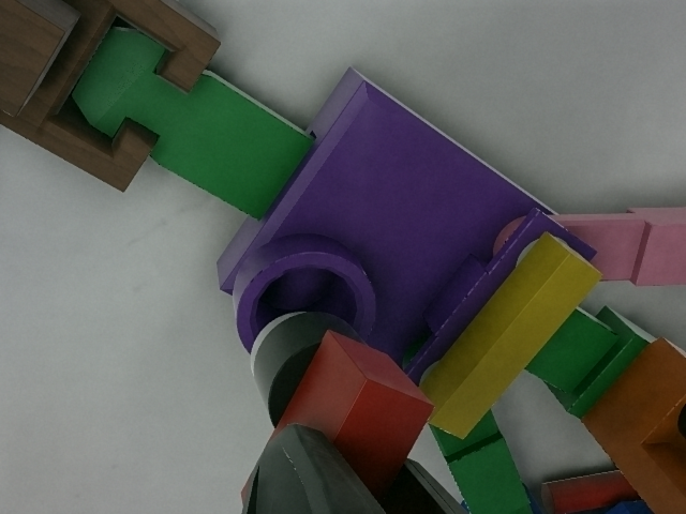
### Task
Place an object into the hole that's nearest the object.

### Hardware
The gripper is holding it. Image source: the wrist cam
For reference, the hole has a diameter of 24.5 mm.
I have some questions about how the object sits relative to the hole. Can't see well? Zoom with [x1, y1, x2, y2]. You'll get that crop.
[70, 94, 490, 514]
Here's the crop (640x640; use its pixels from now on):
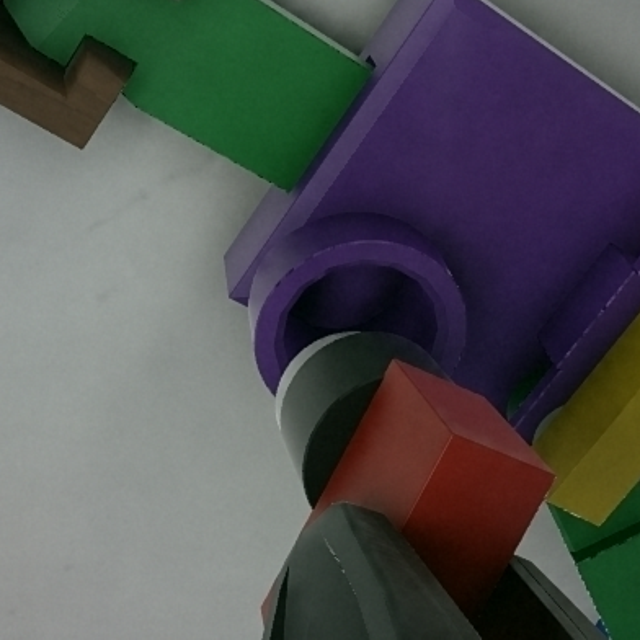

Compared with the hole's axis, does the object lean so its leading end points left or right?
left

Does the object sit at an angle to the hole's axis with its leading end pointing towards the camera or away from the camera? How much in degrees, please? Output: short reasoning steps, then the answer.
If it were straight, the object would be seen about 34° from end-on
It's seen about 26° from end-on
Its rear end leans 34 - 26 = 8° towards the camera, so its leading end points away from the camera
Answer: away, 8°

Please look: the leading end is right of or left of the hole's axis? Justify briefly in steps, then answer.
Leading end at (343, 394), hole at (362, 338)
Gap along the axis ≈ 12.1 mm
Pushed straight in, it lands at (332, 352)
Its miss has a component of 33.5 px left
Scale that way ≈ 6.39 px/mm
Offset = 33.5 / 6.39 = 5.2 mm
Answer: left

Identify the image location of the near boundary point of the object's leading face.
(323, 334)

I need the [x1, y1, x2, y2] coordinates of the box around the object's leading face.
[275, 329, 409, 458]

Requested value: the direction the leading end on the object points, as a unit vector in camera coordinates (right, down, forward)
[-0.29, -0.25, 0.92]

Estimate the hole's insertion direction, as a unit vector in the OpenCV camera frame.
[-0.21, -0.43, 0.88]
